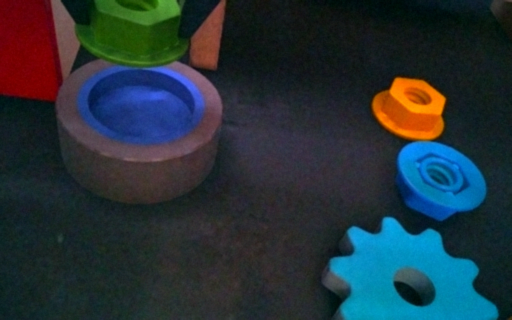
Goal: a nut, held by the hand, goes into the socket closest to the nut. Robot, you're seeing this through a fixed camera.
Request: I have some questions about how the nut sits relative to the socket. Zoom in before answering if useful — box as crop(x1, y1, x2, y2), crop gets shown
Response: crop(10, 0, 260, 250)
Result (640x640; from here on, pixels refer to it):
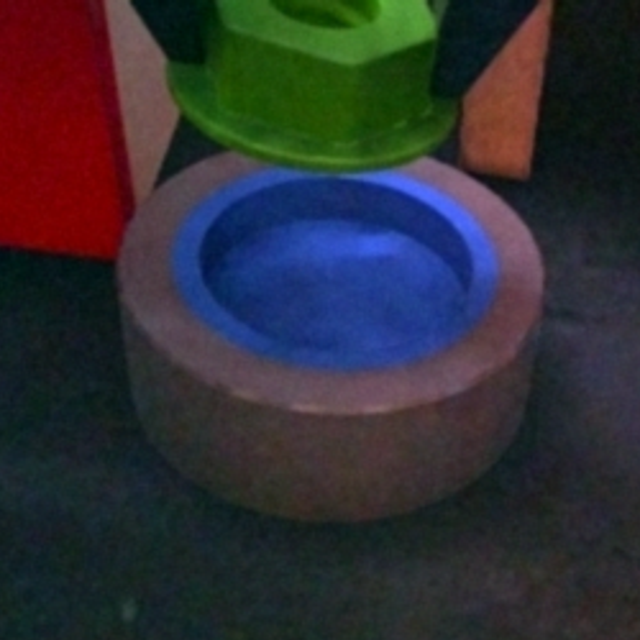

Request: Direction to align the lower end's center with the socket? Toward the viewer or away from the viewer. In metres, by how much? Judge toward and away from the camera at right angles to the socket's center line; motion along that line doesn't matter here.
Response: 0.003 m toward

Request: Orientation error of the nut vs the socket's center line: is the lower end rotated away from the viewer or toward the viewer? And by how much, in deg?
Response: 0 deg

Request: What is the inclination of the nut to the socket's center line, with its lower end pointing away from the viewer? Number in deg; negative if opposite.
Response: 0

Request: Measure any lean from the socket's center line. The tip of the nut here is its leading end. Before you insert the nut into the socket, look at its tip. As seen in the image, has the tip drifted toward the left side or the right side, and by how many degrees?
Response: The left side, 4 degrees

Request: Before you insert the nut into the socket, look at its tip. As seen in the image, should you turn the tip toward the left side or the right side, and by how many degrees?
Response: The right side, 4 degrees

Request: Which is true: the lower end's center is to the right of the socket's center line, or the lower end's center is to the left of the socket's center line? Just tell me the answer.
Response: left

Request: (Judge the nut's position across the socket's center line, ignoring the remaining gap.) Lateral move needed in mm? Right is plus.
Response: 3 mm
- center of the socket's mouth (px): (339,258)
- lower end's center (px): (315,91)
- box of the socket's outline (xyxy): [200, 177, 473, 350]
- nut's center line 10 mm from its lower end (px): (322,17)
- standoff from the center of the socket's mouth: 0.024 m
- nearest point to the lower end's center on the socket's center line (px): (344,107)
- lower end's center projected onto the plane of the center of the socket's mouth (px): (314,242)
